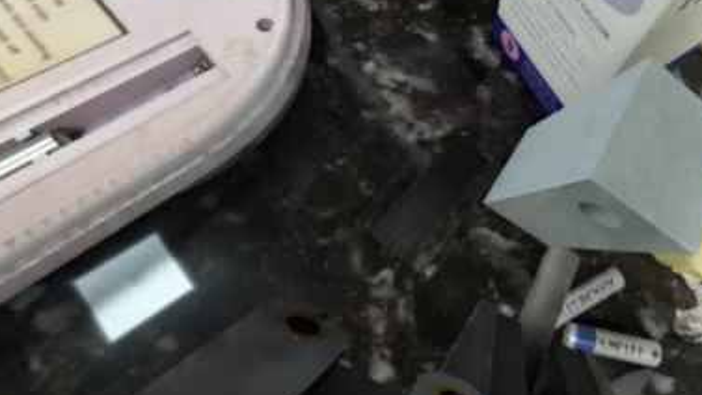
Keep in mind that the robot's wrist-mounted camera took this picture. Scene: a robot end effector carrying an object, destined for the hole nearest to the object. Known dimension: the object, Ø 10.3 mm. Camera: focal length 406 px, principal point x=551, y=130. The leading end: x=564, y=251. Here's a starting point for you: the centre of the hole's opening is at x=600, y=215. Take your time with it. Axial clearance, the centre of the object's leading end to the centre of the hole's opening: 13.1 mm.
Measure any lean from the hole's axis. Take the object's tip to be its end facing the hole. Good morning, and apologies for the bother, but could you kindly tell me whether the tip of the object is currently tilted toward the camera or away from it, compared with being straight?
Away
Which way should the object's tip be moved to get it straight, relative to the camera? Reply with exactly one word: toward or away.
toward
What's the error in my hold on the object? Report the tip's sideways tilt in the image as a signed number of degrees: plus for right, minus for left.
-5°
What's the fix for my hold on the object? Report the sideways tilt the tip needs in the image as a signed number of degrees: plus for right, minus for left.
5°
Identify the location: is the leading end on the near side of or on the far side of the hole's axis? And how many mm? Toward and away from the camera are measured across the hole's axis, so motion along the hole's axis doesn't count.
7.0 mm to the far side
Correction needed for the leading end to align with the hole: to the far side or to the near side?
near side
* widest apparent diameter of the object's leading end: 34 px
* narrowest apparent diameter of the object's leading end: 12 px
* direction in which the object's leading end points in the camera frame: [0.37, -0.73, 0.58]
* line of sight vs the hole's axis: 72°
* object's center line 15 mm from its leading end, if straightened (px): x=541, y=298
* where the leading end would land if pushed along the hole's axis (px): x=582, y=214
